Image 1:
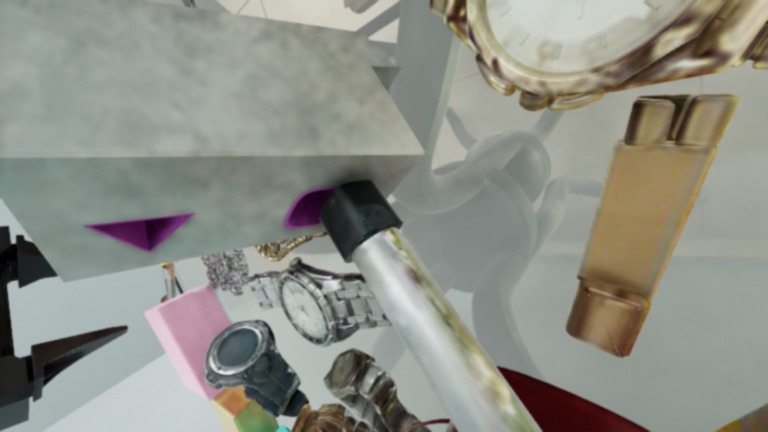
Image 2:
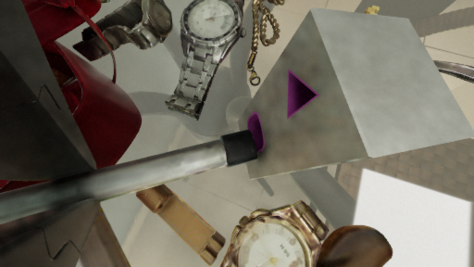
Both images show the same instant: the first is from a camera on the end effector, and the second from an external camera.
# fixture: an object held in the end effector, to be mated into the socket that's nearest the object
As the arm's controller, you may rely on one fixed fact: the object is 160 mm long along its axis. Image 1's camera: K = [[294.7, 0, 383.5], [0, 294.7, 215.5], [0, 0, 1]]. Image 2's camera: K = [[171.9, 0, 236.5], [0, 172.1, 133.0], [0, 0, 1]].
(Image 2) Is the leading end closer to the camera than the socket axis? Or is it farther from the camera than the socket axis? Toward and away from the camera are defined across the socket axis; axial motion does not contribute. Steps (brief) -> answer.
Image 2: leading end at (252, 144), socket at (255, 133)
Image 1: leading end at (344, 198), socket at (320, 208)
Let g be the gap along the axis, d the offset away from image 2's camera, and s the offset downward in image 2
s ≈ 5.2 mm
In image 2 it looks 1.8 mm out along the axis: 0.93 g + 0.38 d - 0.01 s = 1.8
In image 1 it looks 6.4 mm across the axis (right is positive): 0.72 d + 0.69 s = 6.4
Solving: g = 0.4 mm, d = 3.9 mm
Answer: farther

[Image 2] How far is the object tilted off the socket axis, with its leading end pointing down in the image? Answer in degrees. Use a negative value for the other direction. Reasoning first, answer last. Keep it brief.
Leading end at (252, 144)
50 mm back along its center line: (140, 174)
If it were straight, that would be at (135, 161)
The difference has a component of 14.5 px down in the image
At about 2.48 px/mm, that's 14.5 / 2.48 = 5.8 mm
Its tail end leans asin(5.8 / 50) = 7° that way, so its leading end points up in the image
Answer: -7

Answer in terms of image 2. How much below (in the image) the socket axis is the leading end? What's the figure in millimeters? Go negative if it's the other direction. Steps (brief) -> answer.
Leading end at (252, 144), socket at (255, 133)
Gap along the axis ≈ 0.5 mm
Pushed straight in, it lands at (253, 144)
Its miss has a component of 11.1 px down in the image
Scale that way ≈ 2.14 px/mm
Offset = 11.1 / 2.14 = 5.2 mm
Answer: +5.2

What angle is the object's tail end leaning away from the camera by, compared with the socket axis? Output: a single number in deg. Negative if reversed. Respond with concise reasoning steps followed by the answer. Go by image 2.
Leading end at (252, 144)
50 mm back along its center line: (140, 174)
If it were straight, that would be at (135, 161)
The difference has a component of 2.2 px farther from the camera
At about 0.74 px/mm, that's 2.2 / 0.74 = 3.0 mm
Its tail end leans asin(3.0 / 50) = 3° that way, so its leading end points closer to the camera
Answer: +3
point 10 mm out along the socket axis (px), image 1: (335, 242)
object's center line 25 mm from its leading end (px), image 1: (400, 282)
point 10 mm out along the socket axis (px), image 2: (234, 135)
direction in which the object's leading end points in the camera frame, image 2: [0.95, -0.23, 0.23]
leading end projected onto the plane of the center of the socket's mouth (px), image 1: (344, 196)

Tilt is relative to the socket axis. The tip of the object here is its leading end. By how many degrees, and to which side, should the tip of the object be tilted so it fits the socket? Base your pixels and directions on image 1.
7° to the right

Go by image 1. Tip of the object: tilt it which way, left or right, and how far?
7° to the right
